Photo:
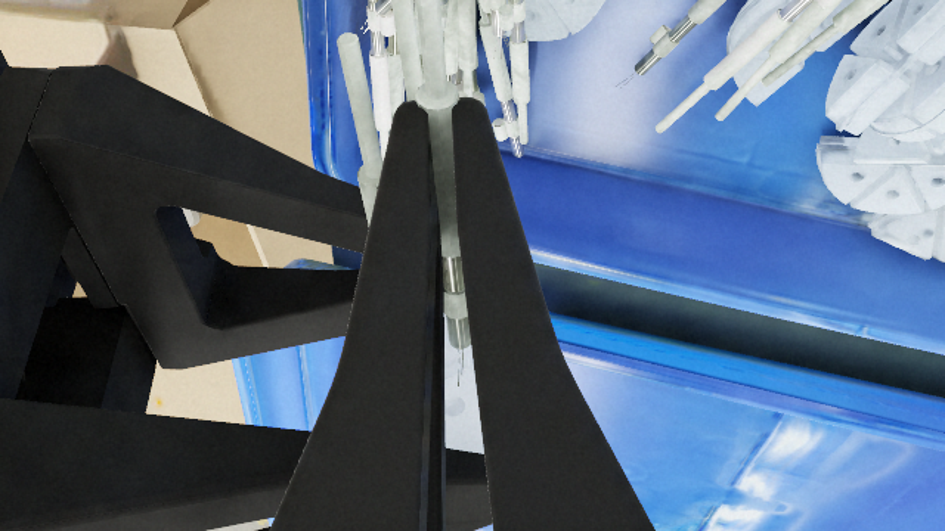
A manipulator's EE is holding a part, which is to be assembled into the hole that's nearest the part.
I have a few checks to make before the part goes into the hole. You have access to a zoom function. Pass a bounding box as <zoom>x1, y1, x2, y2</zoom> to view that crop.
<zoom>360, 260, 570, 470</zoom>
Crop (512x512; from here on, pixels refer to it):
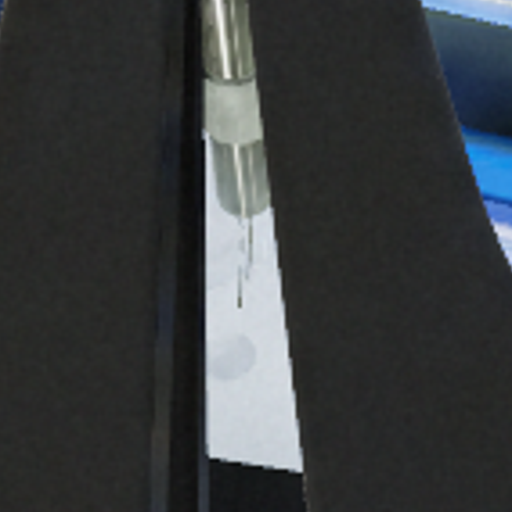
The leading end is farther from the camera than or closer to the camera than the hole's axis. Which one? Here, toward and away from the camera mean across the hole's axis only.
farther
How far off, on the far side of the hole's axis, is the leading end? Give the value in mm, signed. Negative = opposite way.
2.7
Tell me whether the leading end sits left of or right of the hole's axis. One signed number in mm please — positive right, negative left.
1.7
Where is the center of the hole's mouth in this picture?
(227, 357)
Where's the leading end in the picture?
(244, 293)
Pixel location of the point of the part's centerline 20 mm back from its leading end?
(225, 111)
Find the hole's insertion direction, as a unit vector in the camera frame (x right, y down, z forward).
[0.07, 0.61, 0.79]
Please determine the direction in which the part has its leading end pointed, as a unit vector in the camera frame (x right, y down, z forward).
[0.04, 0.60, 0.80]
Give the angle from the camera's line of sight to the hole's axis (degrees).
30.3
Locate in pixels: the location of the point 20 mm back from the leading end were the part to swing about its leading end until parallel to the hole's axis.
(217, 107)
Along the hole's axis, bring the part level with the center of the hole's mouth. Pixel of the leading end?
(247, 317)
